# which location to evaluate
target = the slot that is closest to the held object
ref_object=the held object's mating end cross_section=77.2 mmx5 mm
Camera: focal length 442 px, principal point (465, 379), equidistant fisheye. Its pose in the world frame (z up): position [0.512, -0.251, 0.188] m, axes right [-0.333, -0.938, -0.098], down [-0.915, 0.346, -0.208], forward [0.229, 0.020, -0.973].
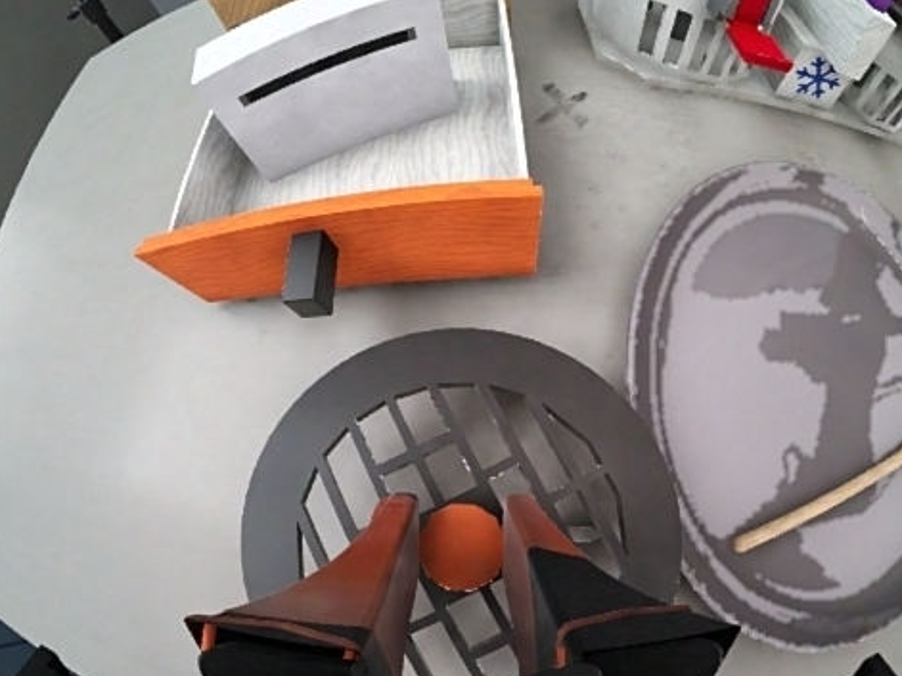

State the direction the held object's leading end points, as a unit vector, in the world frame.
[0.99, 0.14, -0.08]
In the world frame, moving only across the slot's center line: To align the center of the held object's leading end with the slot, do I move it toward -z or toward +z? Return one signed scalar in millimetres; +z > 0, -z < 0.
28
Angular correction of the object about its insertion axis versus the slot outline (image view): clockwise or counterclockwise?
counterclockwise
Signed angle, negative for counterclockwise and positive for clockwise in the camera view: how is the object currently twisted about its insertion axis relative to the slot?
9°
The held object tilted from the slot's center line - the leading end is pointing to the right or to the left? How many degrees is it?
8° left
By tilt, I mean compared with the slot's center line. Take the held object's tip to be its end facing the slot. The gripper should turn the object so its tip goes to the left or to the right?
So the tip goes to the right.
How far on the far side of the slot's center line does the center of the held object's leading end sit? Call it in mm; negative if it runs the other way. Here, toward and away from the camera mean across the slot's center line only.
30
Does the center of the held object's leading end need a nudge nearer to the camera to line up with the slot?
Yes
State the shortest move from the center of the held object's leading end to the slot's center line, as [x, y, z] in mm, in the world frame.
[-0.3, -16.8, 27.8]
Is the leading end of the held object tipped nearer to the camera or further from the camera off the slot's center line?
Further
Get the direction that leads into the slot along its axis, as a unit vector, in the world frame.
[1.00, -0.02, 0.00]
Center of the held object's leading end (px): (367, 351)
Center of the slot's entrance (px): (325, 63)
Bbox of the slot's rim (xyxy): [244, 29, 409, 103]
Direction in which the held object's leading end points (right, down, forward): [-0.45, -0.84, 0.30]
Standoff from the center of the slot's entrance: 132 mm
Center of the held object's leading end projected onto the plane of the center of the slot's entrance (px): (312, 116)
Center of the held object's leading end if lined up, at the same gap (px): (391, 306)
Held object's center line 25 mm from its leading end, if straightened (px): (386, 417)
